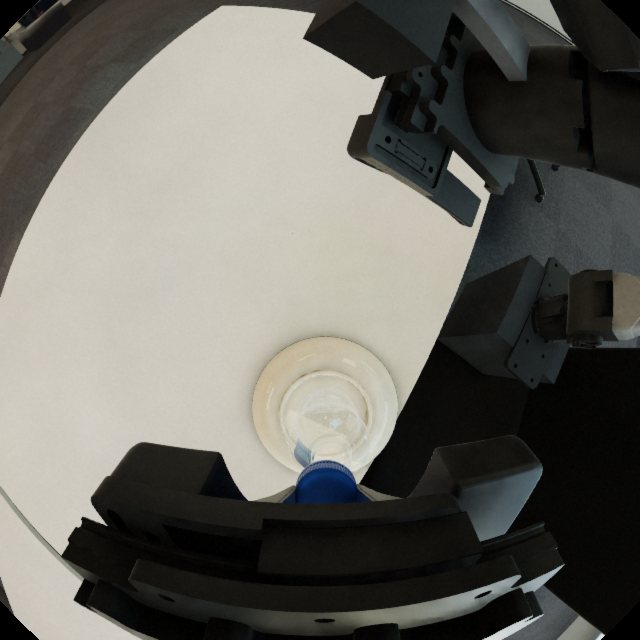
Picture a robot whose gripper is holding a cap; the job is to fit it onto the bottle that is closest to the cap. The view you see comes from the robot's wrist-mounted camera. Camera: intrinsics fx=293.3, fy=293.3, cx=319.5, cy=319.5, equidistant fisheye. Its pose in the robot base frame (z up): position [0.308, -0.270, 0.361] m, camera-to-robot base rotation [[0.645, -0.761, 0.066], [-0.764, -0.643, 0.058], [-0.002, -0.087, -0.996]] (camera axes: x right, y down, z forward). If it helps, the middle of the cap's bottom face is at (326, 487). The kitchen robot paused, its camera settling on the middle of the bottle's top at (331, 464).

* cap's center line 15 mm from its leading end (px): (326, 496)
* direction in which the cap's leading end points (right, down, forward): [0.03, 0.23, 0.97]
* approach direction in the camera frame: [0.00, 0.09, 1.00]
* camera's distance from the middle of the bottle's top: 19.7 cm
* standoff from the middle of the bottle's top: 34.7 mm
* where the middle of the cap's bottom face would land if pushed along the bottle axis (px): (325, 463)

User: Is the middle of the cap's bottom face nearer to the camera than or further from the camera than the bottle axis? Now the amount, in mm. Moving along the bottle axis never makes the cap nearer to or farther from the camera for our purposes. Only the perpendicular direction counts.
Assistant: nearer, 1.1 mm

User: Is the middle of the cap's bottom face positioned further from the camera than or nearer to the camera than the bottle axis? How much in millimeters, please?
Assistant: nearer, 1.1 mm

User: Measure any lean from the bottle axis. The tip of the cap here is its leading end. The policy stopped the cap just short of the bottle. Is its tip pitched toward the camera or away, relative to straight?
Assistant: Its tip is pitched away from the camera.

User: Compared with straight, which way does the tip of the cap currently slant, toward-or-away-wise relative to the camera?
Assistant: Away from the camera

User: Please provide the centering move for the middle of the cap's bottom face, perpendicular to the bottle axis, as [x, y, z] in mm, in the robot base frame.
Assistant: [1.9, -3.5, 0.0]

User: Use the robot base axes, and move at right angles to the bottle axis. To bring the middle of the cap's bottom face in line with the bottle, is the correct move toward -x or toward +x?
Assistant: +x

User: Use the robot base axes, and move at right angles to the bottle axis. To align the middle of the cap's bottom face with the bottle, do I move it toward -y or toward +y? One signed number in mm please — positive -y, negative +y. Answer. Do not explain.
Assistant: 3.5
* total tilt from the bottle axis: 8 deg
